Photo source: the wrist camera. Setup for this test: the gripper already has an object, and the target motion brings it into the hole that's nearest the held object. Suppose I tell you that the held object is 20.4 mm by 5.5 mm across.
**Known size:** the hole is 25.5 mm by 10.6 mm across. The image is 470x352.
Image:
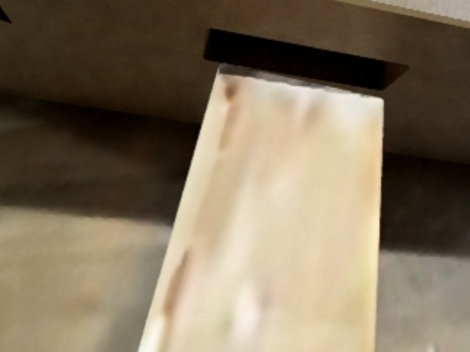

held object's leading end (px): (299, 89)
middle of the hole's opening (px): (303, 62)
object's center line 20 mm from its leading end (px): (271, 273)
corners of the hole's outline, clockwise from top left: (205, 27), (412, 65), (382, 91), (202, 59)
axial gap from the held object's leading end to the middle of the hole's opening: 3.8 mm
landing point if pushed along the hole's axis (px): (303, 61)
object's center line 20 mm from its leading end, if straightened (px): (277, 275)
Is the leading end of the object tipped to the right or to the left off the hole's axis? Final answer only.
right
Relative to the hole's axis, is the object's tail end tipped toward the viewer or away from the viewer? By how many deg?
toward, 8°
